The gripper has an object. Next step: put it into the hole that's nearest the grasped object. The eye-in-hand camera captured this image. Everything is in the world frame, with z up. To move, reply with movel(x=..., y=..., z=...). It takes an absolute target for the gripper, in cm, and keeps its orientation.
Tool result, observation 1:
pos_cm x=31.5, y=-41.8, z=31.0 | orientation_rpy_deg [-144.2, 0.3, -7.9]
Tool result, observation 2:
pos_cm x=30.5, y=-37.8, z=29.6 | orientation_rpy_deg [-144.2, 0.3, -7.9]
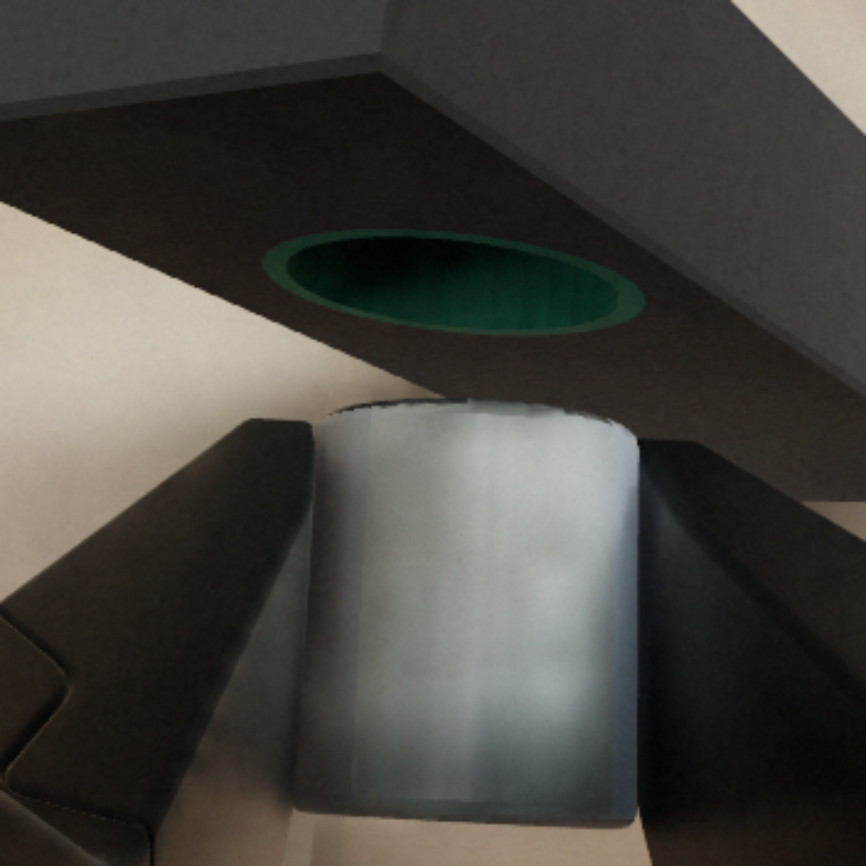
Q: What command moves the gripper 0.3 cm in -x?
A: movel(x=30.2, y=-37.8, z=29.6)
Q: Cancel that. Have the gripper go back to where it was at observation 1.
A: movel(x=31.5, y=-41.8, z=31.0)
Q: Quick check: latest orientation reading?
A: [-144.2, 0.3, -7.9]
